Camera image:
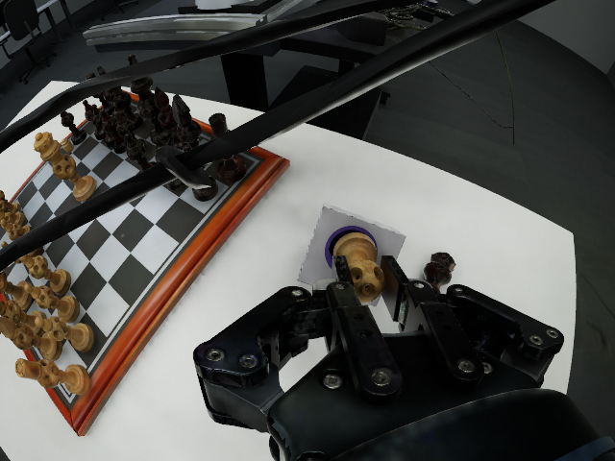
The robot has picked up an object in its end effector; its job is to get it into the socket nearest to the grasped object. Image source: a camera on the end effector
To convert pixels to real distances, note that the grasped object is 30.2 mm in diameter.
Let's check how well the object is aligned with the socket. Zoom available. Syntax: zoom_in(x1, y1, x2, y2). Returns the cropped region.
zoom_in(310, 190, 420, 300)
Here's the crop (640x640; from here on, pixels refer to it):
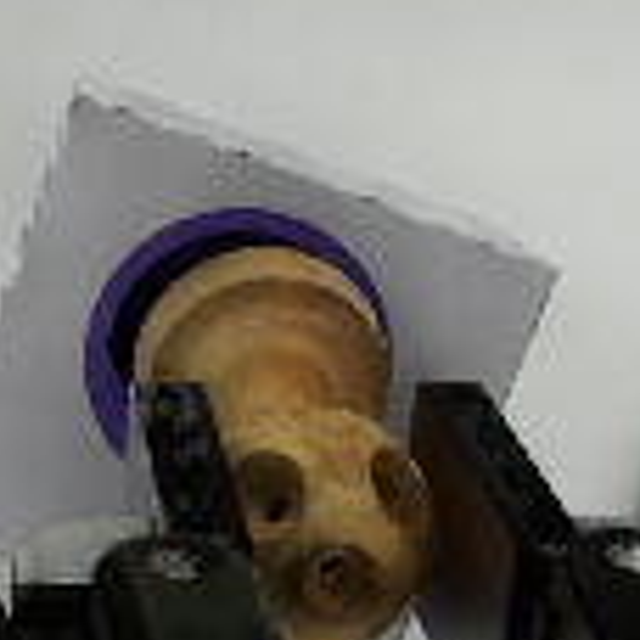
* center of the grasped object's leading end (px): (258, 364)
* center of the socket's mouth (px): (239, 361)
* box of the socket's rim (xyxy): [107, 231, 369, 487]
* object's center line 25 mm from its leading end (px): (289, 452)
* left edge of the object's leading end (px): (133, 365)
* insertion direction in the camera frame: [0.06, -0.16, 0.98]
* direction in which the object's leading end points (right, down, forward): [0.01, -0.31, 0.95]
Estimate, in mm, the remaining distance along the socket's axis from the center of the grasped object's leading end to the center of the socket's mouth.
Unclear from nearly end-on: about 0 to 22 mm. A side view would settle it.
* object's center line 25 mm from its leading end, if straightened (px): (280, 419)
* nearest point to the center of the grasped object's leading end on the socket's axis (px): (241, 369)
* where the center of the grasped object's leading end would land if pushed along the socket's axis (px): (255, 356)
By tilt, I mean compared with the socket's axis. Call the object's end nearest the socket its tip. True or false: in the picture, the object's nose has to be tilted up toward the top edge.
False
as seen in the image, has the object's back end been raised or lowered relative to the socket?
it's been lowered.
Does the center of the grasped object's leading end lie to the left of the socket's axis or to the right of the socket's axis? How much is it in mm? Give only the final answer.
2 mm right
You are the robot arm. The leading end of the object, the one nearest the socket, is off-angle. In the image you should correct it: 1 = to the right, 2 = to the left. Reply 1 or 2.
1
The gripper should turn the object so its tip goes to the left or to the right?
So the tip goes to the right.
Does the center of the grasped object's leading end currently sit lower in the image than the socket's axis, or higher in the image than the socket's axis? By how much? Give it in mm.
1 mm higher
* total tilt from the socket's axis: 9 degrees
